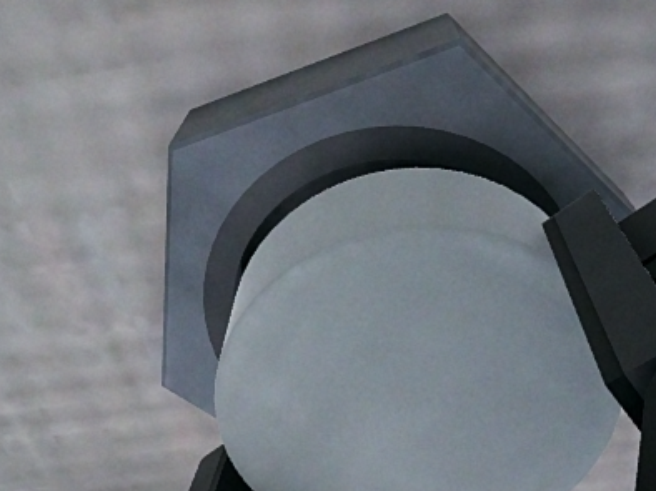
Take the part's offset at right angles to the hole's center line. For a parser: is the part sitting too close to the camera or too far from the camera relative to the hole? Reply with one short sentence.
It is too close to the camera.

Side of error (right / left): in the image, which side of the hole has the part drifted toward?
Right

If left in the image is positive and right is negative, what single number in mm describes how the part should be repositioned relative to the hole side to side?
+2 mm

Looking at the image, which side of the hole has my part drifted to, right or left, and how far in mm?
Right, 2 mm
